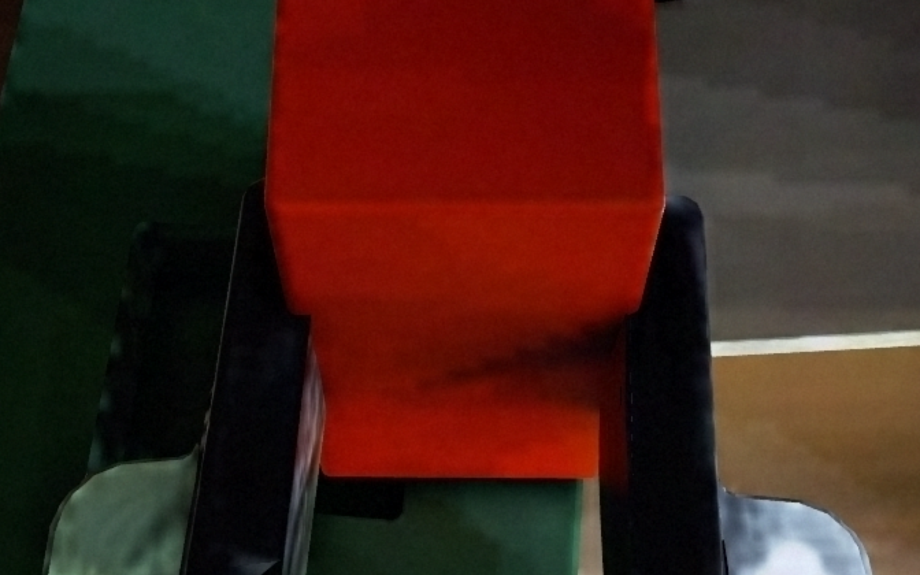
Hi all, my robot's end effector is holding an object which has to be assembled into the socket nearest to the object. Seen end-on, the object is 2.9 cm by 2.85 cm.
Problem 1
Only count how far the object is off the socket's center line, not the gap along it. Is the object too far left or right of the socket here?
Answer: right

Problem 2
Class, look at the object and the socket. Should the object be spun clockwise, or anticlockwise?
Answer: clockwise

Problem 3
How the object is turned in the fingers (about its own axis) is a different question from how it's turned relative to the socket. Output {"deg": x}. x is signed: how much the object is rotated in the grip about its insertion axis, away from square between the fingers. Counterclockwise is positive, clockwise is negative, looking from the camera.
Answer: {"deg": 2.8}

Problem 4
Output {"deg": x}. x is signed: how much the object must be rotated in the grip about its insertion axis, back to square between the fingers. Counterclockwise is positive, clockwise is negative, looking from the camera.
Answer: {"deg": -2.8}

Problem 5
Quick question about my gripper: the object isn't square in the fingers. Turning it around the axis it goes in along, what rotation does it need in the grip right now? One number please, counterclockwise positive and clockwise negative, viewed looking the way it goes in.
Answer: -2.8°

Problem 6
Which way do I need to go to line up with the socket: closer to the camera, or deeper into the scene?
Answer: Deeper into the scene.

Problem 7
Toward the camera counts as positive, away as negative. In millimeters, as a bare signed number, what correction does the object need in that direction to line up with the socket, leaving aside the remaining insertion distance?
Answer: -3.7

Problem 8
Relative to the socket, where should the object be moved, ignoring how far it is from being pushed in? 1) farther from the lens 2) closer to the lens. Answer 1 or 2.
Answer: 1
